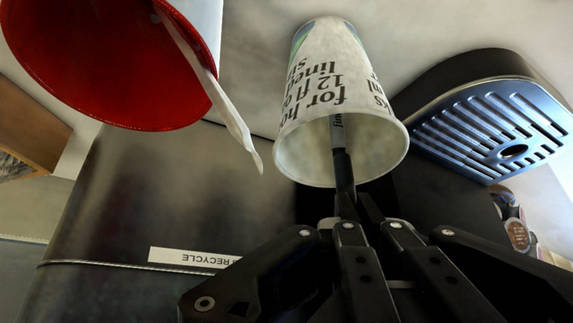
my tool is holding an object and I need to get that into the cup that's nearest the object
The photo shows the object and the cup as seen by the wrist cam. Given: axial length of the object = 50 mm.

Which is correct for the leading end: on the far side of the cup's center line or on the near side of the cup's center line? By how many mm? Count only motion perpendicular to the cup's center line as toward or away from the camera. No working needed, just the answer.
0.6 mm to the far side
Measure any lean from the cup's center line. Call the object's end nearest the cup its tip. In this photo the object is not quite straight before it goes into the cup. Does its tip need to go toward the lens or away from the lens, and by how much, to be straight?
Toward the lens, 8°
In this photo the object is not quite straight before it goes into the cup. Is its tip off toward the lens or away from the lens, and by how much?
Away from the lens, 8°
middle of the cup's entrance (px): (339,156)
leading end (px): (341,158)
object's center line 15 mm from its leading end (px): (344,176)
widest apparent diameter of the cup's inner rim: 129 px
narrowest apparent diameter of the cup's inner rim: 71 px
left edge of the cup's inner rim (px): (278,165)
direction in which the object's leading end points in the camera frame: [0.02, -0.75, 0.66]
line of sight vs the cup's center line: 56°
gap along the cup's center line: 1.5 mm
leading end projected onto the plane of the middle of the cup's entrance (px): (341,156)
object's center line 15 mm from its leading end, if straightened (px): (344,178)
